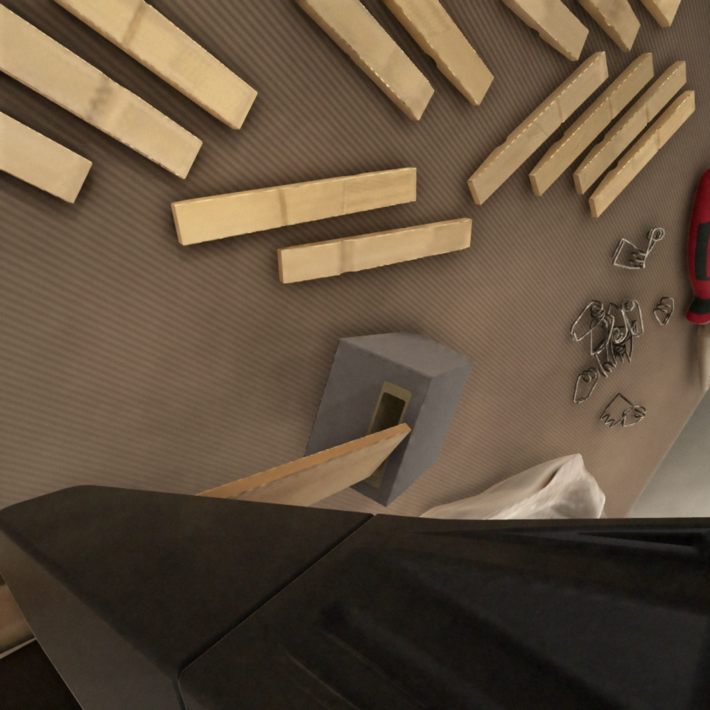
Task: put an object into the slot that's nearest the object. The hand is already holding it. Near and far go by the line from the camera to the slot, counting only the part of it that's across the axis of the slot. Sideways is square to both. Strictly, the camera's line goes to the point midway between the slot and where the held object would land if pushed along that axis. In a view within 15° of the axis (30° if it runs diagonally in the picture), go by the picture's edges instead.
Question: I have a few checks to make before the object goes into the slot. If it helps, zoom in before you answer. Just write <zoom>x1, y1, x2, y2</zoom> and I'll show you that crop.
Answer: <zoom>220, 290, 470, 540</zoom>
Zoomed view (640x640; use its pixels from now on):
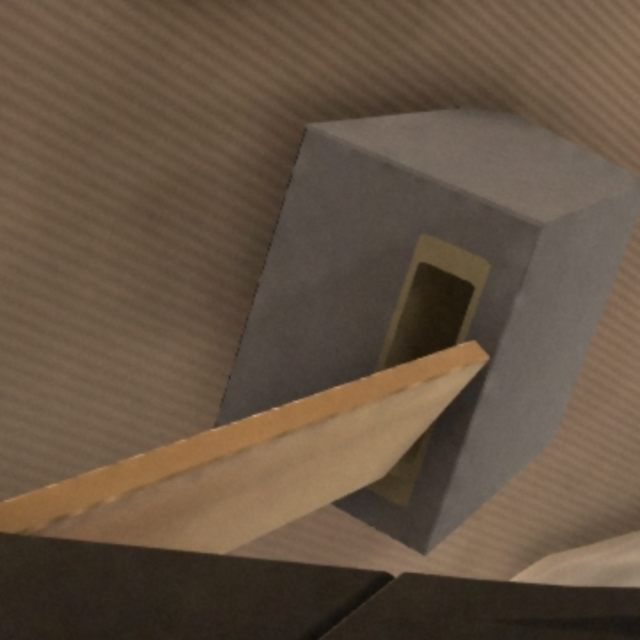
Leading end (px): [426, 410]
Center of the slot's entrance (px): [413, 372]
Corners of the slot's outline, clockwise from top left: [419, 259], [476, 284], [407, 482], [354, 454]
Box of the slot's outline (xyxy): [354, 259, 476, 482]
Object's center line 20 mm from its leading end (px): [318, 455]
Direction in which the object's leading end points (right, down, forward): [0.53, -0.04, 0.84]
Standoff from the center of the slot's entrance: 3.5 mm
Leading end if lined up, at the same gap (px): [400, 379]
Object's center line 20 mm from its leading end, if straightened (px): [339, 466]
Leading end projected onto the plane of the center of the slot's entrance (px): [439, 402]
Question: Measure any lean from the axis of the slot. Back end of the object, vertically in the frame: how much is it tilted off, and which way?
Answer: 5°, up
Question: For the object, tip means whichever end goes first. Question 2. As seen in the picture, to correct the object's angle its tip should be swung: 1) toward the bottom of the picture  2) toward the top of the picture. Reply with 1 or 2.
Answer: 2
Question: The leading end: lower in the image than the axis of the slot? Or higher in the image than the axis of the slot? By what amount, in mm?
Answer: 4.1 mm lower
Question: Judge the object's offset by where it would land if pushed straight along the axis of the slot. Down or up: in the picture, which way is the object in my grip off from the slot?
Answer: down
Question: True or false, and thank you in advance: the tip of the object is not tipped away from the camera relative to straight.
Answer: True
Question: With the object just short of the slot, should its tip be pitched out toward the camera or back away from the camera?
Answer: Back away from the camera
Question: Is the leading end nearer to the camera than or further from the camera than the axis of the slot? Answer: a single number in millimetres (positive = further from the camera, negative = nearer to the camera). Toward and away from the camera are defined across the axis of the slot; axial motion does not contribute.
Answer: -0.9
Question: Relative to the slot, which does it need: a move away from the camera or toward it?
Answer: away
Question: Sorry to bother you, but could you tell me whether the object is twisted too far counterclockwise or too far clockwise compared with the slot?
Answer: Clockwise
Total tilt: 6°
